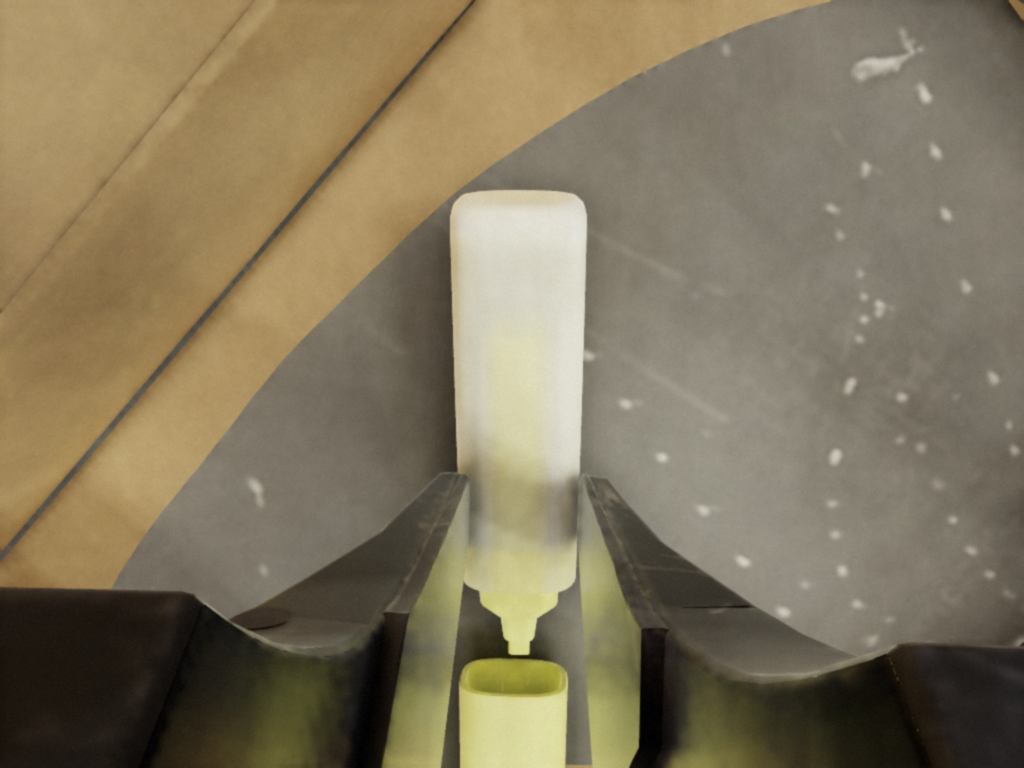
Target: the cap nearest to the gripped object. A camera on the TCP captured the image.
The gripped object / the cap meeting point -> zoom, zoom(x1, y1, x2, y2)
zoom(340, 510, 590, 760)
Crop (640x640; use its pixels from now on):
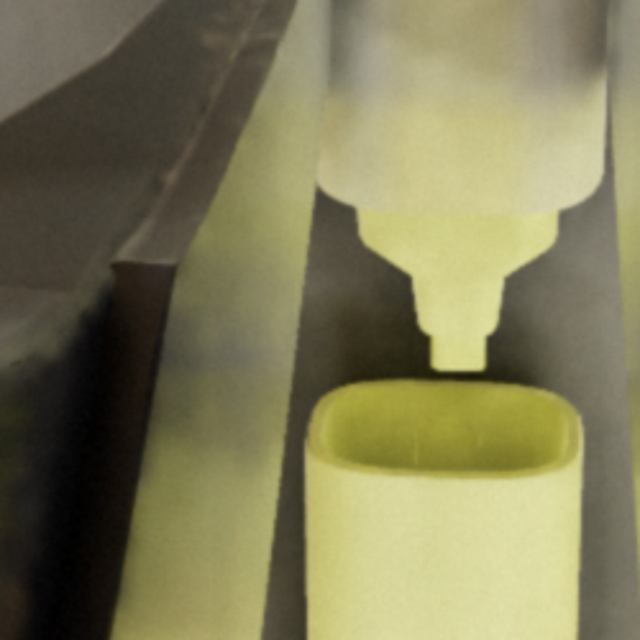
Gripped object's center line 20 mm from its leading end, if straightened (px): [460, 145]
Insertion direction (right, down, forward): [-0.01, 0.99, 0.16]
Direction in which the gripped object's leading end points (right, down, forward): [0.00, 0.91, 0.42]
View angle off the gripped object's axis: 45.7°
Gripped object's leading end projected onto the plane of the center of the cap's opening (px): [457, 421]
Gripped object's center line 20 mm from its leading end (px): [458, 180]
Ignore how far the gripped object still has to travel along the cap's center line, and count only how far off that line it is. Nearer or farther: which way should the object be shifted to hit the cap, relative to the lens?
Nearer
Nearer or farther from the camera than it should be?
farther
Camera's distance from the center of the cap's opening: 18.1 cm
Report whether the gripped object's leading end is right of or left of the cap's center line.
Right
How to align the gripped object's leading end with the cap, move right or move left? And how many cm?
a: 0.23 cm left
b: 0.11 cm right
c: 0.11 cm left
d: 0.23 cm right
c
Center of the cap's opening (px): [444, 427]
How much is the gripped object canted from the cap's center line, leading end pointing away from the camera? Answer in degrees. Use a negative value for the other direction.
+15.8
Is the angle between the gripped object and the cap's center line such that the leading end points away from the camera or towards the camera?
Away
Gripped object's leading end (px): [458, 365]
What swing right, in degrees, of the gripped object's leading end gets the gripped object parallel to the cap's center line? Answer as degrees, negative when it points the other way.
-0.6
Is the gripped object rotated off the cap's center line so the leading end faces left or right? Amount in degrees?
0.6° right
